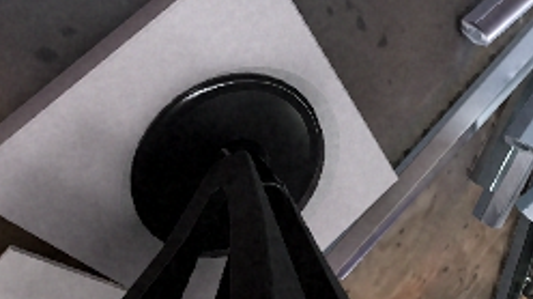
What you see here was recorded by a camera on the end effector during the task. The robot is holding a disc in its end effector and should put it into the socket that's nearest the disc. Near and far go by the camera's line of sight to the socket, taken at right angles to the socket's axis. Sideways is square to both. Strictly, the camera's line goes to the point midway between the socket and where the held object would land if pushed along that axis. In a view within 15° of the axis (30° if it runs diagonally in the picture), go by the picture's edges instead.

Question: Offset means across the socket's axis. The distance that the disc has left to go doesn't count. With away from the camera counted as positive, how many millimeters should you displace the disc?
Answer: 8.6 mm
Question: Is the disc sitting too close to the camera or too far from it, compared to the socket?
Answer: Too close
